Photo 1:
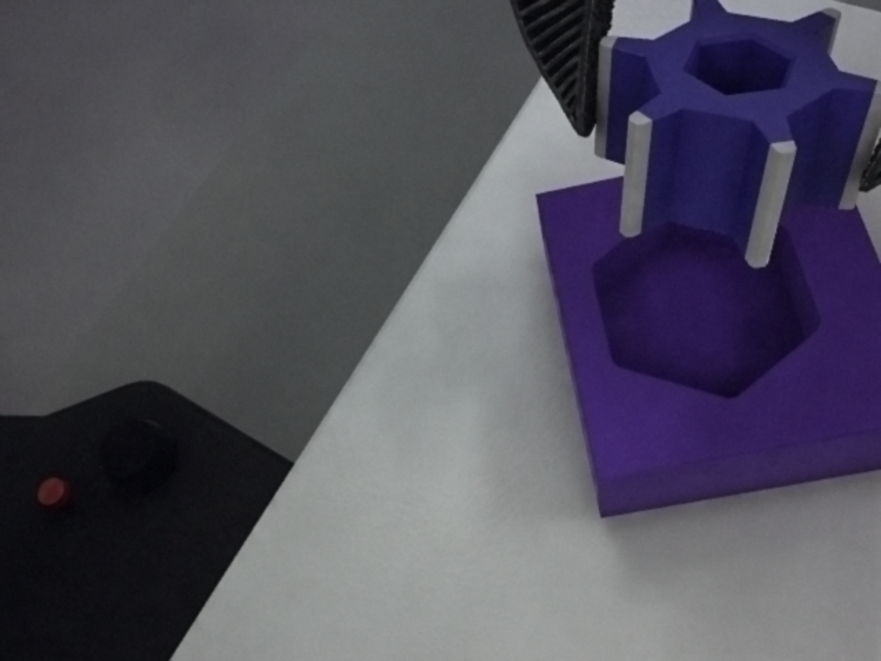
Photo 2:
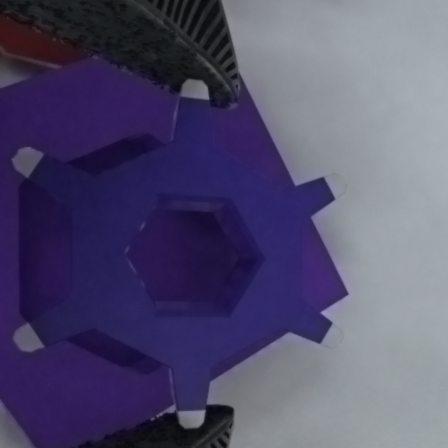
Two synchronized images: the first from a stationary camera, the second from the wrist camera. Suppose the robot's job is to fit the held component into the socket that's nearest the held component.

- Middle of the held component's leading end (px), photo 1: (719, 177)
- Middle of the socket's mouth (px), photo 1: (701, 294)
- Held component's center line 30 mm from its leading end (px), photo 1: (735, 85)
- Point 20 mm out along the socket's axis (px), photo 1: (705, 263)
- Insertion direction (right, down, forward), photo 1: [0.18, 0.46, 0.87]
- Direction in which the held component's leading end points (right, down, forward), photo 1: [0.08, 0.65, 0.75]
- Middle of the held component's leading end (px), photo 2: (183, 256)
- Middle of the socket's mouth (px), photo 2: (143, 254)
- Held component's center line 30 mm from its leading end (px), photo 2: (191, 256)
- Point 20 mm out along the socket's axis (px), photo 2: (162, 255)
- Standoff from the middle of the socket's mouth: 5.70 cm
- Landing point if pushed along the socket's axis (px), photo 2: (124, 254)
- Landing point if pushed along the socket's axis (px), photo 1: (705, 280)

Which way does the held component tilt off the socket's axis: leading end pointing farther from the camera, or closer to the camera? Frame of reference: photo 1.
Closer

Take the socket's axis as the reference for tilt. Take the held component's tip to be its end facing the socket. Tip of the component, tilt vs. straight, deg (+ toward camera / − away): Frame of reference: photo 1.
14°

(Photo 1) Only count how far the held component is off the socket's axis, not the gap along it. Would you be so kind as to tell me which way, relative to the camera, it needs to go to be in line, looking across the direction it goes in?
Toward the camera

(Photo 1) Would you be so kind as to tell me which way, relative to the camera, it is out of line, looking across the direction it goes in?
Away from the camera

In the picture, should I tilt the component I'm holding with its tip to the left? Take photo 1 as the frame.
No

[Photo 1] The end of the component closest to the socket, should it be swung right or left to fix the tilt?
It should be swung right.

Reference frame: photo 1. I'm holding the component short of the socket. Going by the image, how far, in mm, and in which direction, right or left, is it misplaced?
0.7 mm, right
